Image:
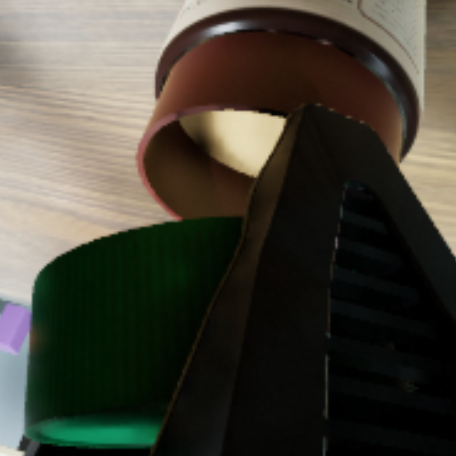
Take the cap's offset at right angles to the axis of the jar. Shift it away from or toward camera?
Away

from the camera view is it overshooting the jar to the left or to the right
to the left

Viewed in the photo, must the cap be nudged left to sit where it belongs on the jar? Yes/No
No

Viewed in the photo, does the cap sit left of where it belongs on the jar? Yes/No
Yes

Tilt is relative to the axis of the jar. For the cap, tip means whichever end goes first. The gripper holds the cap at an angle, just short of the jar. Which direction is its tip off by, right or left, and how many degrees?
Left, 20.4 degrees

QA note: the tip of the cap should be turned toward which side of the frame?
Right

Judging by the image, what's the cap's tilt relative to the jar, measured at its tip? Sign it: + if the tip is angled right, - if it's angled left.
-20.4°

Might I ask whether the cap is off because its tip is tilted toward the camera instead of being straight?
Yes

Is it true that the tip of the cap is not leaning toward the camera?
No

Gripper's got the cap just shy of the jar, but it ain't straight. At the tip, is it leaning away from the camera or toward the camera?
Toward
